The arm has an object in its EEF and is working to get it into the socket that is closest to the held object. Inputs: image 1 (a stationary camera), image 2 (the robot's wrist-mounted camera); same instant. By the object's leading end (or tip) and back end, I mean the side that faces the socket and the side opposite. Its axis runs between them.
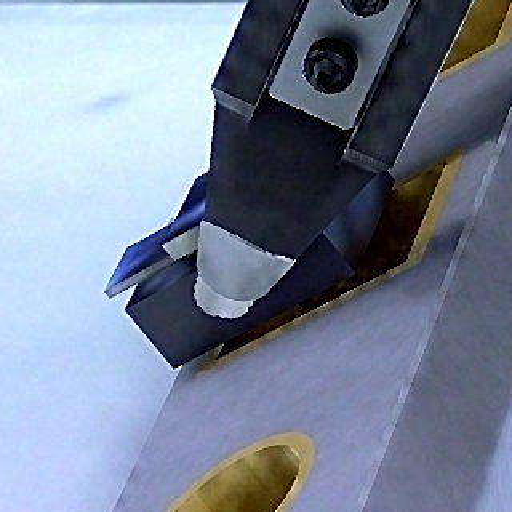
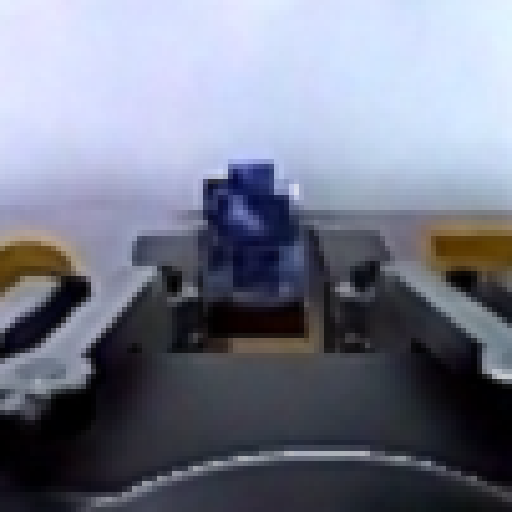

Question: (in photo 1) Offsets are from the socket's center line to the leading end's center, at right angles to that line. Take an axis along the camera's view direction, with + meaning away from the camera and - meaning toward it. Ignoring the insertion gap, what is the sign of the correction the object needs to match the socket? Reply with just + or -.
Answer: -
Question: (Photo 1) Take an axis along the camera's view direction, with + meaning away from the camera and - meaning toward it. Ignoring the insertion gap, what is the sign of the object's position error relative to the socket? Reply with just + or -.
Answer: +
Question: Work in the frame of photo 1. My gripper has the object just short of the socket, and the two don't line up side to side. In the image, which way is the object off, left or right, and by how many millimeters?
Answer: Left, 5 mm
